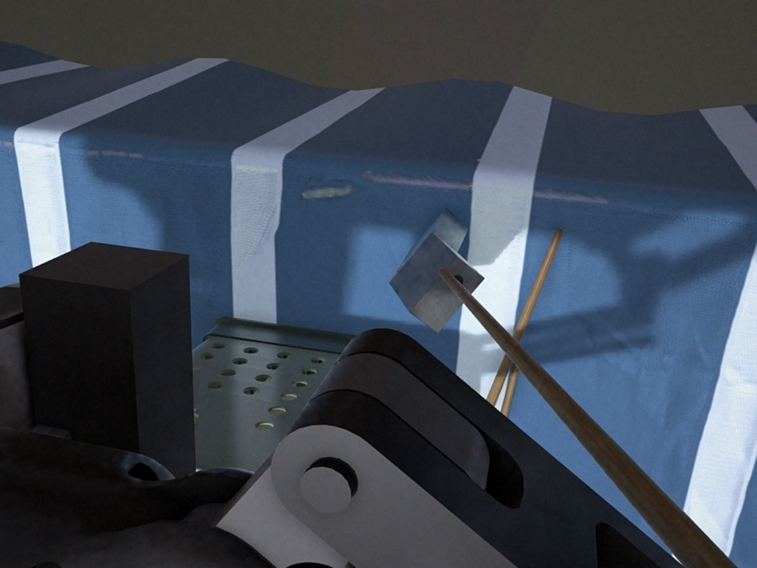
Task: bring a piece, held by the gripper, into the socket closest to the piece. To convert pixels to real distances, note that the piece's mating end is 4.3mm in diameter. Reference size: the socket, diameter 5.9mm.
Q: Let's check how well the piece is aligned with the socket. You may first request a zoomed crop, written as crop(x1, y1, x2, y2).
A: crop(410, 220, 510, 320)
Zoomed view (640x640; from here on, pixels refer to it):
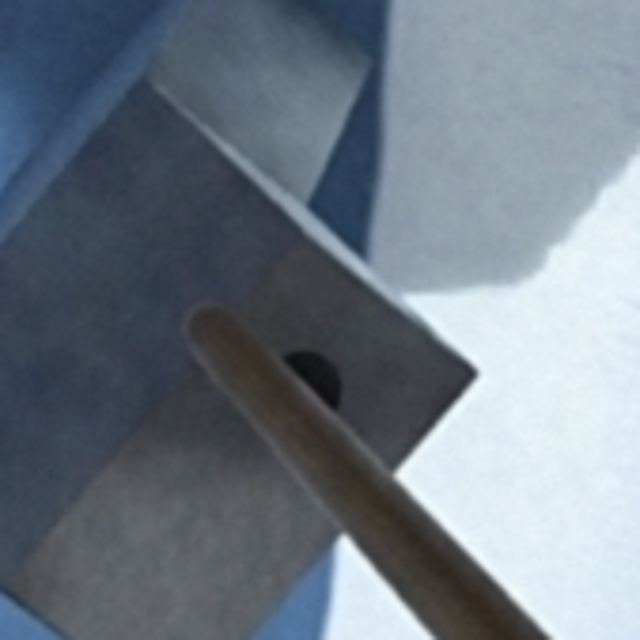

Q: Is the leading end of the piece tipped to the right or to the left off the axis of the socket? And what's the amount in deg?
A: 0 deg

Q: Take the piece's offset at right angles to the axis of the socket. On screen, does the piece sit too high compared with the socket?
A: Yes

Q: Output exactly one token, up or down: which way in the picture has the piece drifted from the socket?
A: up

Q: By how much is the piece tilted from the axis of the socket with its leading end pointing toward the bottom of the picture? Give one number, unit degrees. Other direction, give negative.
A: 0

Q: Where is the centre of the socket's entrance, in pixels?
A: [299, 393]

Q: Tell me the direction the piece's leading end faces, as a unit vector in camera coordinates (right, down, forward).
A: [-0.22, -0.34, 0.91]

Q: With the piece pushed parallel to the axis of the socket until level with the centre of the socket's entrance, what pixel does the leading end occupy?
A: [196, 313]

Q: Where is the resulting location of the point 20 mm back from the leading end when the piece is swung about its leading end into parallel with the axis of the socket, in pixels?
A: [299, 425]

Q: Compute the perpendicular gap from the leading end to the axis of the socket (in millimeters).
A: 9.6
